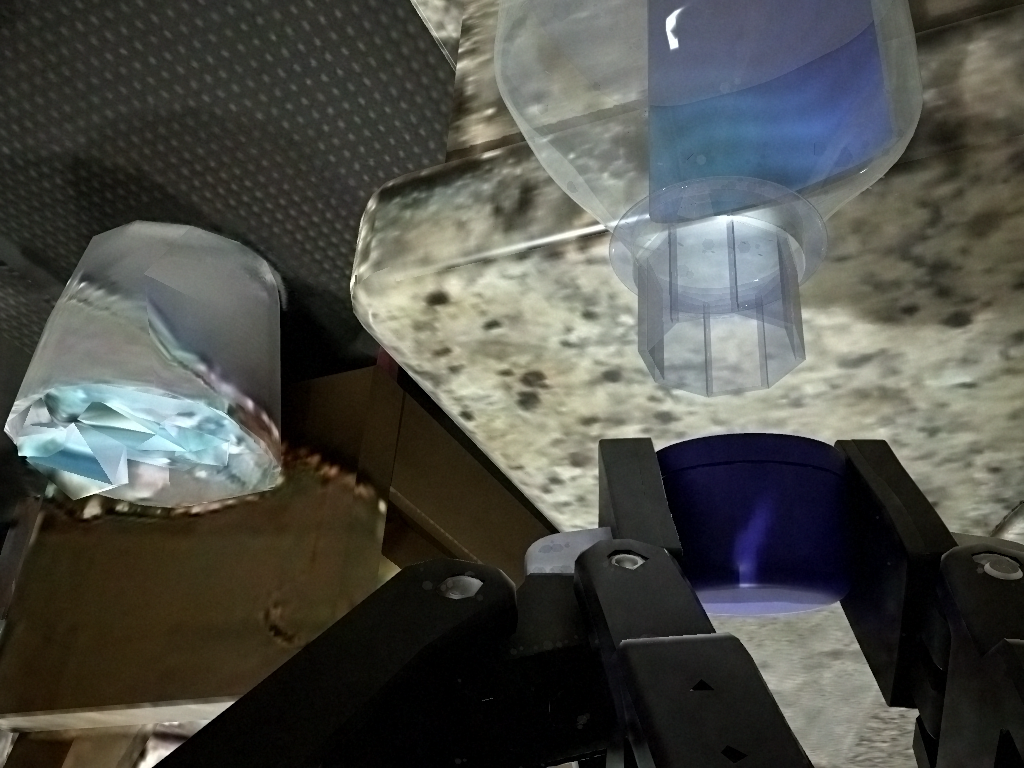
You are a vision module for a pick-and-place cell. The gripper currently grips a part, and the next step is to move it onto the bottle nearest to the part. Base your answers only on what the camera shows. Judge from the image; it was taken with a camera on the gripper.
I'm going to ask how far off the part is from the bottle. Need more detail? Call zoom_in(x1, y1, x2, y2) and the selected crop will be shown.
zoom_in(460, 230, 860, 630)
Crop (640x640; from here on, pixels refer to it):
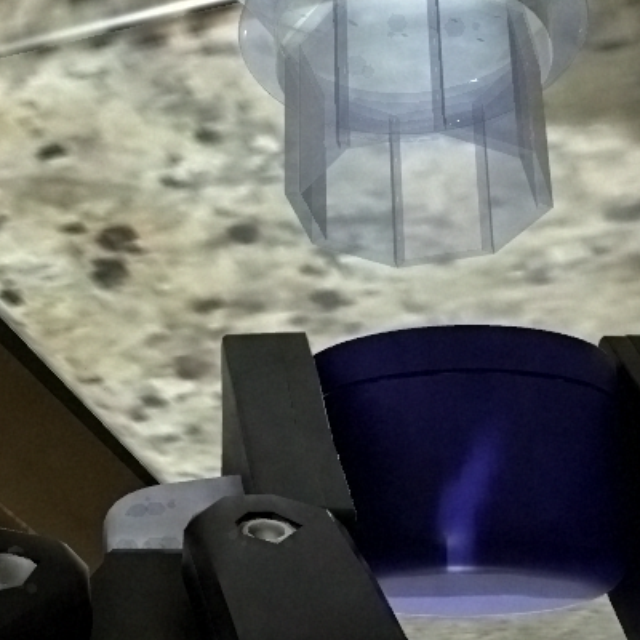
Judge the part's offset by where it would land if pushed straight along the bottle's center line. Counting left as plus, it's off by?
-2.3 mm
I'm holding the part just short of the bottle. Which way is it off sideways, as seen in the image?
Right.
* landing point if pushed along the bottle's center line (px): x=447, y=279
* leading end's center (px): x=452, y=373
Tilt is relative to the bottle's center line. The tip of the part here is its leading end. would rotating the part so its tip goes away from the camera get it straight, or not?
yes
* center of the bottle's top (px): x=418, y=200
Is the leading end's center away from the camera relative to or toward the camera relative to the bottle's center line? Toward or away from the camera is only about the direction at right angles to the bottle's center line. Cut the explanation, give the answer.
away
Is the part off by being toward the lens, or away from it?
Away from the lens, 14.3 mm.
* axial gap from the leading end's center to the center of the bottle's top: 10.2 mm
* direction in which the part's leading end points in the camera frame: [0.03, -0.93, 0.36]
